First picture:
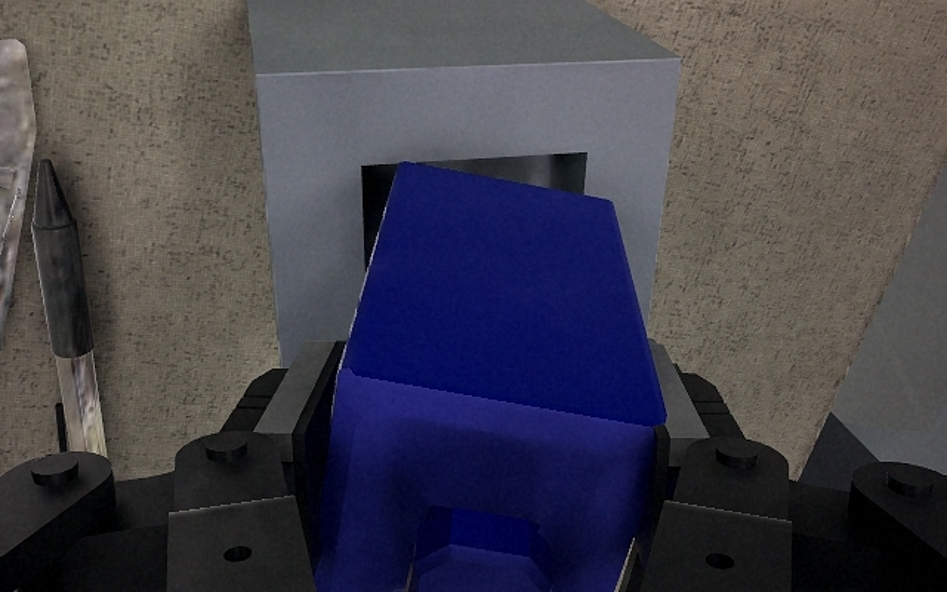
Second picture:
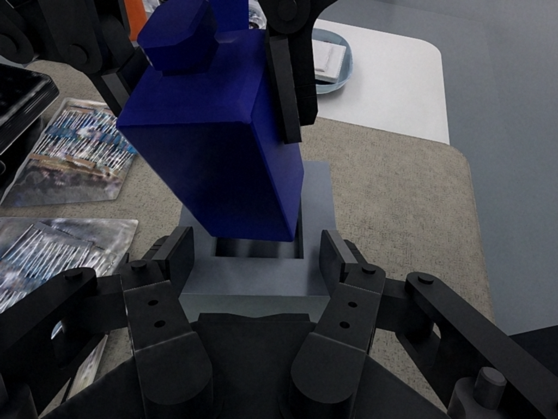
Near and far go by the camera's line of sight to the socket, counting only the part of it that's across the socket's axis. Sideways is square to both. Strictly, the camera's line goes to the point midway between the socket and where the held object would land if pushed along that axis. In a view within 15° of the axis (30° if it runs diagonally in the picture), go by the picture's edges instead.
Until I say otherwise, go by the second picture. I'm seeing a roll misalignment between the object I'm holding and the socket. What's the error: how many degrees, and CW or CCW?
9° CW

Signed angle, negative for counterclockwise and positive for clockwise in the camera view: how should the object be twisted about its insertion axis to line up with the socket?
-9°

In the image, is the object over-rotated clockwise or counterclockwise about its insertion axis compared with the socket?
clockwise

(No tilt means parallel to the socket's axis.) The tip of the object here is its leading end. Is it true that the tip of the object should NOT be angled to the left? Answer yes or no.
no

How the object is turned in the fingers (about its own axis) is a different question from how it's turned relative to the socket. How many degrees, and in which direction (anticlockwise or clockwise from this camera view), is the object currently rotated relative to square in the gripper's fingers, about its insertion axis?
11°, clockwise

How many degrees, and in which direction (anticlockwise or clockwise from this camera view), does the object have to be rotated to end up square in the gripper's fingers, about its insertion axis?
11°, anticlockwise

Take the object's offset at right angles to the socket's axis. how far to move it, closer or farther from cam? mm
closer, 2 mm
